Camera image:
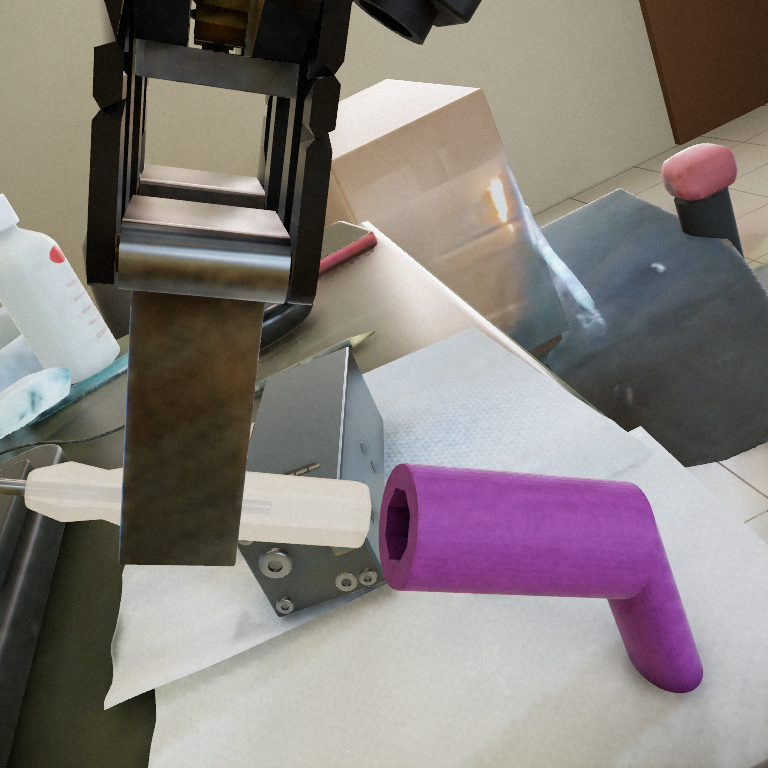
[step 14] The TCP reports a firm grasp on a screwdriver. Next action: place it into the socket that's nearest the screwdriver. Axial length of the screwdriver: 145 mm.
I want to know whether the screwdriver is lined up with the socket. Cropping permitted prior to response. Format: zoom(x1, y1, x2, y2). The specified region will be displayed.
zoom(240, 410, 450, 620)
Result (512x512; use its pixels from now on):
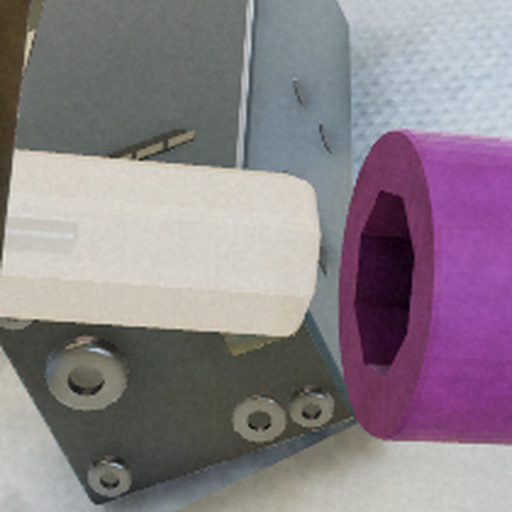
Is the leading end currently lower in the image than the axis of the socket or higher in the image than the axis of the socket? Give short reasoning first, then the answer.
Leading end at (303, 255), socket at (383, 281)
Gap along the axis ≈ 7.4 mm
Pushed straight in, it lands at (376, 259)
Its miss has a component of 21.5 px up in the image
Scale that way ≈ 10.52 px/mm
Offset = 21.5 / 10.52 = 2.0 mm
Final answer: Higher
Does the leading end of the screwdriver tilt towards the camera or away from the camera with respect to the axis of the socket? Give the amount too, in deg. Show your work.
If it were straight, the screwdriver would be seen about 74° from end-on
It's seen about 75° from end-on
Its tail end leans 75 - 74 = 1° away from the camera, so its leading end points towards the camera
Final answer: Towards, 1 degree
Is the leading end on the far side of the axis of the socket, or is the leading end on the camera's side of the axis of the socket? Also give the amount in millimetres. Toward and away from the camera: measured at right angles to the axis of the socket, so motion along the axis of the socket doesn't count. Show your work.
Leading end at (303, 255), socket at (383, 281)
Gap along the axis ≈ 7.4 mm
Pushed straight in, it lands at (376, 259)
Its miss has a component of 8.2 px away from the camera
Scale that way ≈ 3.23 px/mm
Offset = 8.2 / 3.23 = 2.5 mm
Final answer: Far side, 2.5 mm
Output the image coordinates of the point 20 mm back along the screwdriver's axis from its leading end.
(96, 238)
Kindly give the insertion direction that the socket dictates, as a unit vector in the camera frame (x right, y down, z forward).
[0.95, 0.10, 0.29]
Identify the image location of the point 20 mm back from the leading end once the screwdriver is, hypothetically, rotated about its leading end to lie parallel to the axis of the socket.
(97, 241)
